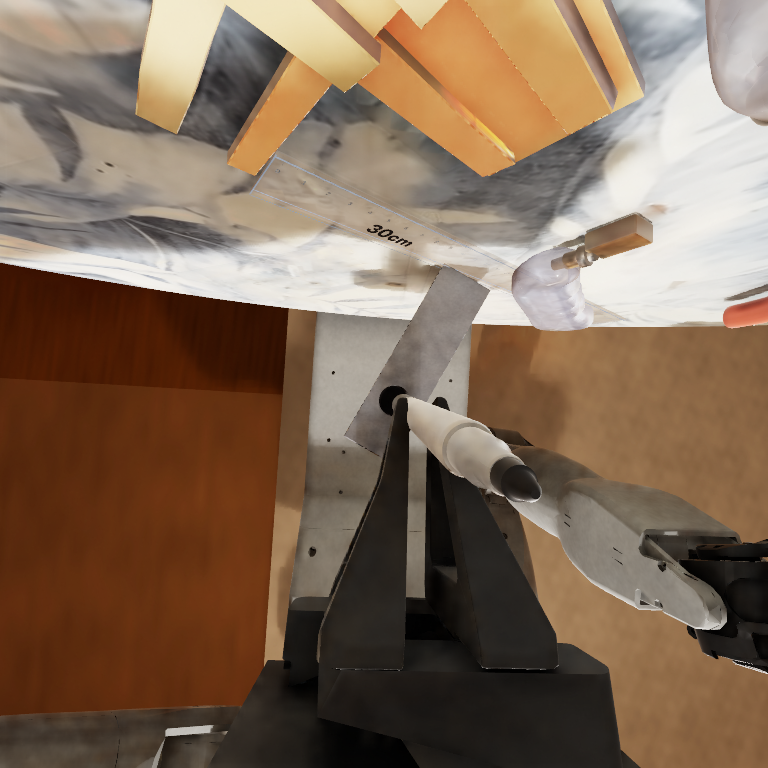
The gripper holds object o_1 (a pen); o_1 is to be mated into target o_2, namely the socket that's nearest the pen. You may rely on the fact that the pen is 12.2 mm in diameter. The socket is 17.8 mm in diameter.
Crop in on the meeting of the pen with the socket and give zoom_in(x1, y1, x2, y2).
zoom_in(340, 350, 440, 450)
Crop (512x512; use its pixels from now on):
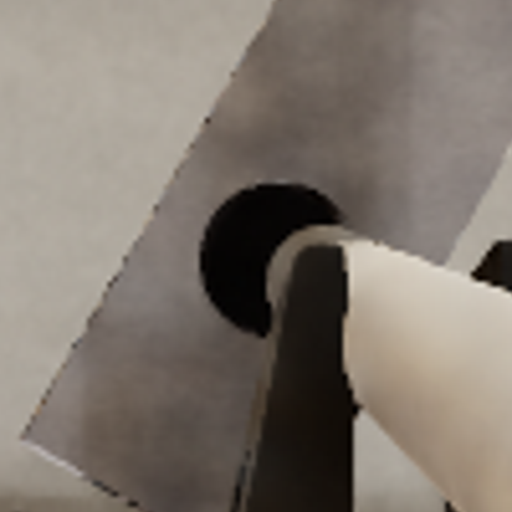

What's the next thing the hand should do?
Tilt the pen's back end 2° up in the image, pivoting on its leading end. Move the pen 3.9 mm left and 2.1 mm up in the image. Then guide it straight in.

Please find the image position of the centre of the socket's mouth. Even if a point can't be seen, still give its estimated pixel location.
(278, 259)

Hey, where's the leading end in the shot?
(321, 281)

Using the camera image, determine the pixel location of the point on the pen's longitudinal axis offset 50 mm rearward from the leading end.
(393, 330)

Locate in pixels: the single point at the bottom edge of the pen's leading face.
(321, 337)

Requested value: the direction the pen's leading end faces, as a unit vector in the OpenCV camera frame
[-0.06, -0.02, 1.00]

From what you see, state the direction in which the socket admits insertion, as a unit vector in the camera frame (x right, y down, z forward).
[-0.04, 0.03, 1.00]

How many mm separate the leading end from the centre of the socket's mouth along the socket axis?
Can't tell exactly when looking along the axis: roughly 2 to 23 mm. A side view would help.

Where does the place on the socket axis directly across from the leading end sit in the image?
(285, 262)

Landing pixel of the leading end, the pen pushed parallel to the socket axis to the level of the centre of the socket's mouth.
(312, 278)
